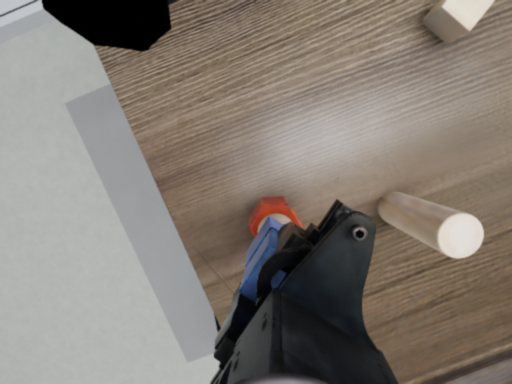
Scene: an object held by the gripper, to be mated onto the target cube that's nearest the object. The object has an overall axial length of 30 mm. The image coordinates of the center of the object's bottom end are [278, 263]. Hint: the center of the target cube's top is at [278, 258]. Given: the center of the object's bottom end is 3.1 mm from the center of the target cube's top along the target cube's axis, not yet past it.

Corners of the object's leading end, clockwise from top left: [270, 229], [313, 256], [285, 296], [243, 270]
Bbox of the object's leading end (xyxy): [243, 229, 313, 296]
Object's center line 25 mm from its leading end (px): [278, 280]
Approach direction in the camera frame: [-0.01, -0.13, 0.99]
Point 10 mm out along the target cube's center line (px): [279, 265]
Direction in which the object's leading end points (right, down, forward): [0.07, -0.12, 0.99]
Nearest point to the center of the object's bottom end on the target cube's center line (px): [278, 260]
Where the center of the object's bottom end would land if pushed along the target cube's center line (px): [277, 261]
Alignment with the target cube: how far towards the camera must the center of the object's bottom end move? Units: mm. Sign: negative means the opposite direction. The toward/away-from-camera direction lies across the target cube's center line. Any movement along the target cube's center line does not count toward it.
1.5
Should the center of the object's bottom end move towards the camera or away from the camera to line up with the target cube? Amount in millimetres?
Towards, 1.5 mm
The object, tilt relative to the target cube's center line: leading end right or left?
Right
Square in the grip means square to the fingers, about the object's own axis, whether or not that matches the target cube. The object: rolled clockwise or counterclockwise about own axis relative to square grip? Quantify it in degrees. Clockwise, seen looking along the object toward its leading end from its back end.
Counterclockwise, 1 deg
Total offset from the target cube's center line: 1.6 mm
